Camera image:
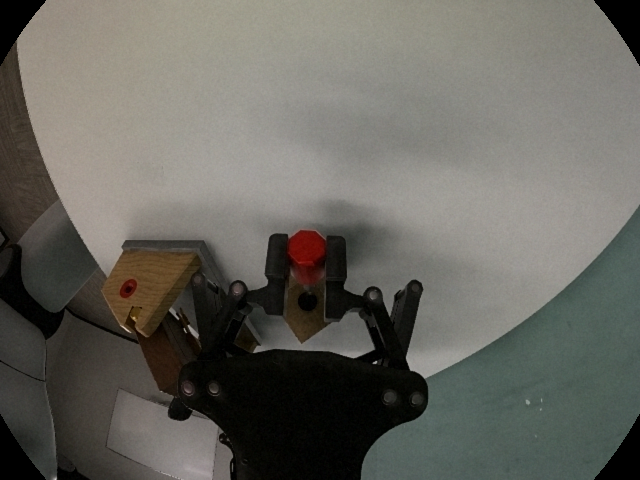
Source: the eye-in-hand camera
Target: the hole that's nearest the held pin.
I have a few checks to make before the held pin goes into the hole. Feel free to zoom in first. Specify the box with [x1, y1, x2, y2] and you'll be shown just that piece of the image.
[270, 230, 370, 330]
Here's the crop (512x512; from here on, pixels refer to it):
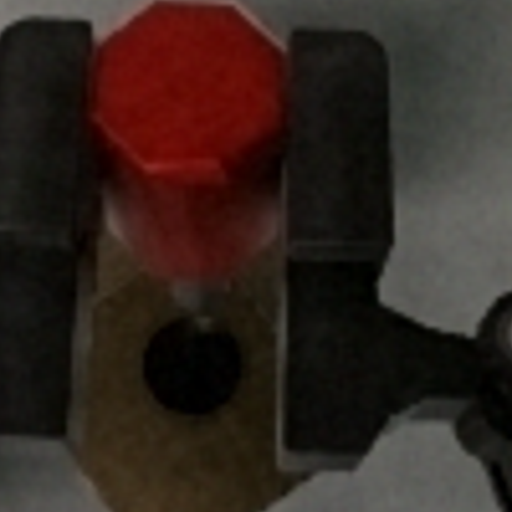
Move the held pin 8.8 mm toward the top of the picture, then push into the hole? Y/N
No. That move goes the wrong way. Swing the held pin's back end 5° left and 9° toward the bottom of the picture, pivoting on its leading end. Move the held pin 8.8 mm toward the bottom of the picture. Then guide it straight in.
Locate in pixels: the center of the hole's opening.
(192, 365)
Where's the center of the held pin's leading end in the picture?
(199, 286)
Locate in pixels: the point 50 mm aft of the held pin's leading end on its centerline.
(189, 106)
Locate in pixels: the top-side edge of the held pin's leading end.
(199, 259)
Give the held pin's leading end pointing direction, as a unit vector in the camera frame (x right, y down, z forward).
[-0.02, 0.46, 0.89]
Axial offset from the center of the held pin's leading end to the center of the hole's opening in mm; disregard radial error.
Hard to tell from nearly end-on: about 0 to 14 mm. A side view would help.
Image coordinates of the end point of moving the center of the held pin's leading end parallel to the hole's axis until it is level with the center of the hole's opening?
(204, 293)
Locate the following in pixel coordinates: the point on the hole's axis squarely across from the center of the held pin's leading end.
(187, 362)
